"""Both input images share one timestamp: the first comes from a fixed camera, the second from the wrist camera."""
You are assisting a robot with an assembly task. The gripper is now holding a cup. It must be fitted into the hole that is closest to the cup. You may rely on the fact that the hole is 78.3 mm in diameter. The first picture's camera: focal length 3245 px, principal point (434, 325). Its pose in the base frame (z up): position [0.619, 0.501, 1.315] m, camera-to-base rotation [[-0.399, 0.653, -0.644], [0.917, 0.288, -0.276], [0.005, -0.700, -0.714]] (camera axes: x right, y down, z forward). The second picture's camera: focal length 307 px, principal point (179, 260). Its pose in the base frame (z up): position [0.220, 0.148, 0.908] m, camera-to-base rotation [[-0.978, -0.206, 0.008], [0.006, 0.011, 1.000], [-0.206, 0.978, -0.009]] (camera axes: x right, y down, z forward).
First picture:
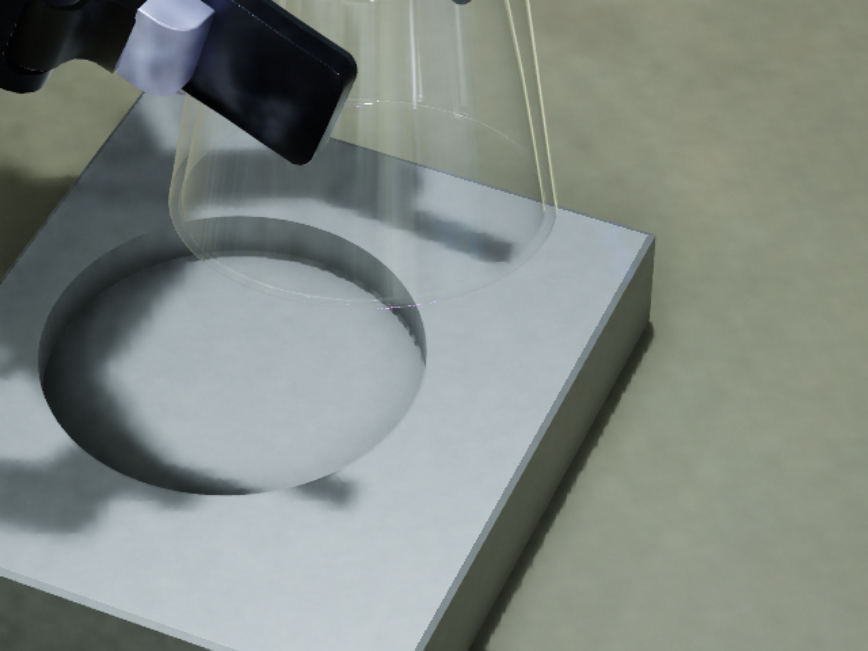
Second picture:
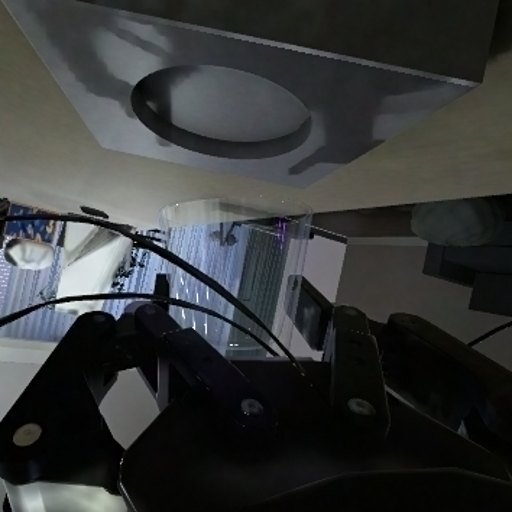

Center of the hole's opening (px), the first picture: (232, 350)
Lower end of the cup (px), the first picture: (363, 201)
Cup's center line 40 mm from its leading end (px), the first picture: (365, 23)
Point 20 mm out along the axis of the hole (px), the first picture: (228, 279)
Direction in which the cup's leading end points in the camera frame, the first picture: [-0.02, 0.82, 0.57]
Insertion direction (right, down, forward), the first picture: [-0.01, 0.70, 0.71]
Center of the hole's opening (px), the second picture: (217, 124)
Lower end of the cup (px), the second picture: (232, 215)
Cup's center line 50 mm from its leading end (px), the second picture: (231, 313)
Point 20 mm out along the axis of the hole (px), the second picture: (208, 168)
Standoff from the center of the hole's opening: 34 mm
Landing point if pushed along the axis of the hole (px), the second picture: (245, 150)
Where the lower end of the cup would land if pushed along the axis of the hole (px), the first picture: (365, 324)
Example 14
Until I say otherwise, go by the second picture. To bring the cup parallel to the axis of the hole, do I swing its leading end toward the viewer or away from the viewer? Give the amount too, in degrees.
Toward, 3°
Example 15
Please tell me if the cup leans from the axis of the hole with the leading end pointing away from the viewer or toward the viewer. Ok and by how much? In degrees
Away, 3°
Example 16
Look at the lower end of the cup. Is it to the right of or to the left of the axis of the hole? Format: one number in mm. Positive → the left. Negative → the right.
-16
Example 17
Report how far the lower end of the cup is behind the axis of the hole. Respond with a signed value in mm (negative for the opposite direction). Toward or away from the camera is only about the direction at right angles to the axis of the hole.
23
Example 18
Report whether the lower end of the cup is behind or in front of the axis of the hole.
Behind
